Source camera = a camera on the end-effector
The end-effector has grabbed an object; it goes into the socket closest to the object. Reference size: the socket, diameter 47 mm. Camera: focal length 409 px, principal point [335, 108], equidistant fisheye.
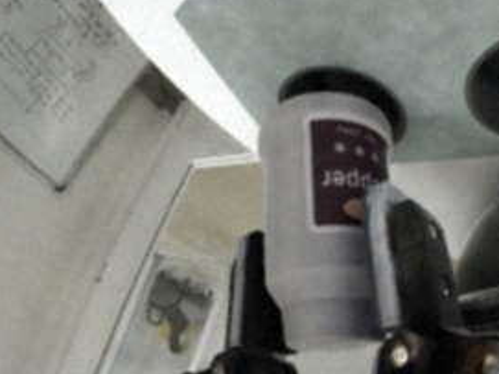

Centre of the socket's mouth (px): [341, 115]
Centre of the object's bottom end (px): [324, 135]
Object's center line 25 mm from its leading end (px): [326, 200]
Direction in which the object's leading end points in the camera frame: [-0.04, -0.75, 0.66]
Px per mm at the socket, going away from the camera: 1.6
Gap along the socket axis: 16 mm
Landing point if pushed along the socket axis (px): [335, 102]
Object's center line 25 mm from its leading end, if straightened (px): [304, 198]
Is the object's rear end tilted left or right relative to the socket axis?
Right
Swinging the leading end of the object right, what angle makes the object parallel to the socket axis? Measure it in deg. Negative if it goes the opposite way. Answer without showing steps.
15.7
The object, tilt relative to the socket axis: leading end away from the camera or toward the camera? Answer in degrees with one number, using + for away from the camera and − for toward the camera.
3.3
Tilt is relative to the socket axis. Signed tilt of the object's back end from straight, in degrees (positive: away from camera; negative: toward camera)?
-3.3°
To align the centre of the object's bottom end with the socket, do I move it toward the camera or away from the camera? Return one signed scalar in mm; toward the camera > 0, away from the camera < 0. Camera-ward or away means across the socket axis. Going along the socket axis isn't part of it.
-7
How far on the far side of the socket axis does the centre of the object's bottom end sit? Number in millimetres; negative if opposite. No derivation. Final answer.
-7
